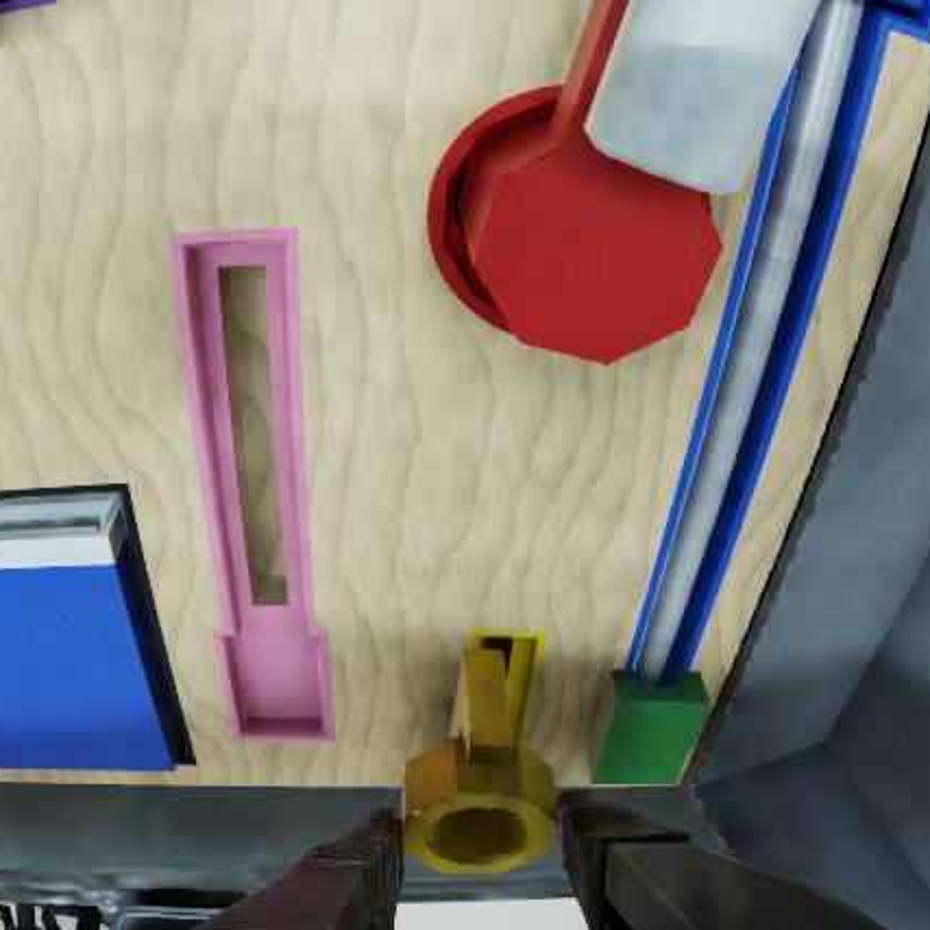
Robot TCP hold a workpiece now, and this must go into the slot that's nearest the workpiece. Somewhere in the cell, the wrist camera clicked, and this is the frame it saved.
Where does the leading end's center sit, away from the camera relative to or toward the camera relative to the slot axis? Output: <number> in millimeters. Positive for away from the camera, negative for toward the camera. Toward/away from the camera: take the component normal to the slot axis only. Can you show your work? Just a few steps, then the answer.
Leading end at x=470, y=713, slot at x=498, y=709
Gap along the axis ≈ 0.7 mm
Pushed straight in, it lands at x=470, y=710
Its miss has a component of 1.4 px toward the camera
Scale that way ≈ 3.35 px/mm
Offset = 1.4 / 3.35 = 0.4 mm
Answer: -0.4
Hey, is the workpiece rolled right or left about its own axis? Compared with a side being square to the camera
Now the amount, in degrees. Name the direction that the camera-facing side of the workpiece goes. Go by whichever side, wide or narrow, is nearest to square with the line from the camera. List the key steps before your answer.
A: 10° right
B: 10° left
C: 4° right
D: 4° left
Across its leading end, its midline runs from x=452, y=712 to x=488, y=714
Square to the camera, that would run from x=452, y=714 to x=489, y=712
So it's rolled about 10° right
Answer: A
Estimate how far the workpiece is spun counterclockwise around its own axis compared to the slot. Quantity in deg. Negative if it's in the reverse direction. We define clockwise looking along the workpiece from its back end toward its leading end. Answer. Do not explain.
-3
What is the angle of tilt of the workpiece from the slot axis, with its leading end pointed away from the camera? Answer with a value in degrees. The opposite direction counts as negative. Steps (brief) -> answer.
Leading end at x=470, y=713
20 mm back along its center line: x=476, y=799
If it were straight, that would be at x=477, y=799
The difference has a component of 0.0 px away from the camera
At about 3.17 px/mm, that's 0.0 / 3.17 = 0.0 mm
Its back end leans asin(0.0 / 20) = 0° that way
Answer: 0
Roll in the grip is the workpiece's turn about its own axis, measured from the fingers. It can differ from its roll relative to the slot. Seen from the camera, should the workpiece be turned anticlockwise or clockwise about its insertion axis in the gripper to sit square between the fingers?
Anticlockwise
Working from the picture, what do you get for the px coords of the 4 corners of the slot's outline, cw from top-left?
x=482, y=638, x=536, y=639, x=511, y=769, x=466, y=769
